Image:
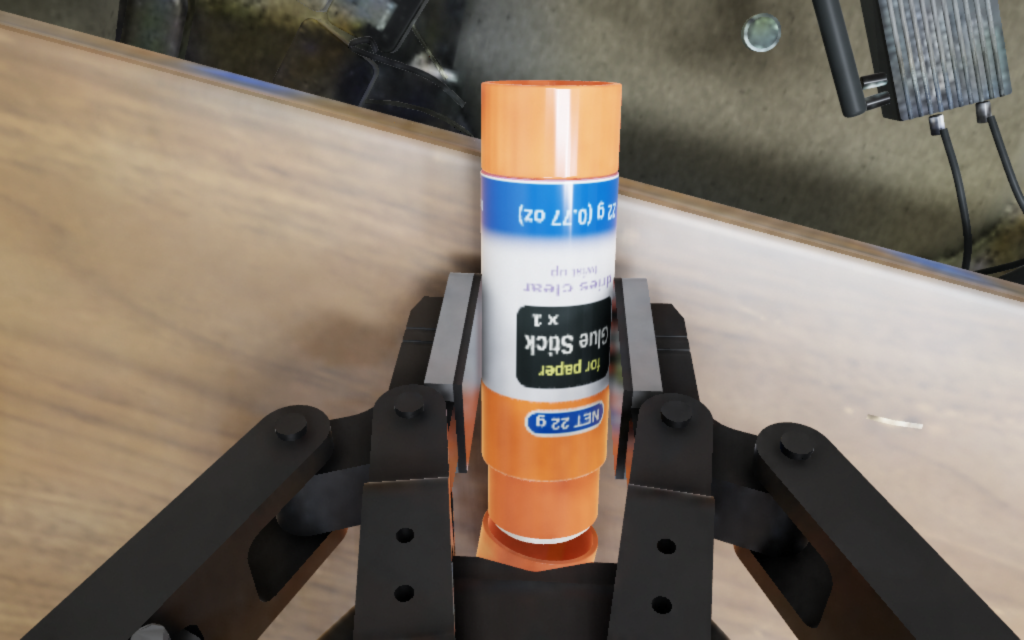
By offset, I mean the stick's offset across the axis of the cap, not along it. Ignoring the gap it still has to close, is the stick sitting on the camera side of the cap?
Yes
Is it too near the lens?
Yes
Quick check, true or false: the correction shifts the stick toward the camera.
False
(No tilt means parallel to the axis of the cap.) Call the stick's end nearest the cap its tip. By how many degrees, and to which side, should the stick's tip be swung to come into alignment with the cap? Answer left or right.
9 degrees, left
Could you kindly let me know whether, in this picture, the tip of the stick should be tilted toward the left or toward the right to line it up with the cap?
The tip should be tilted toward the left.
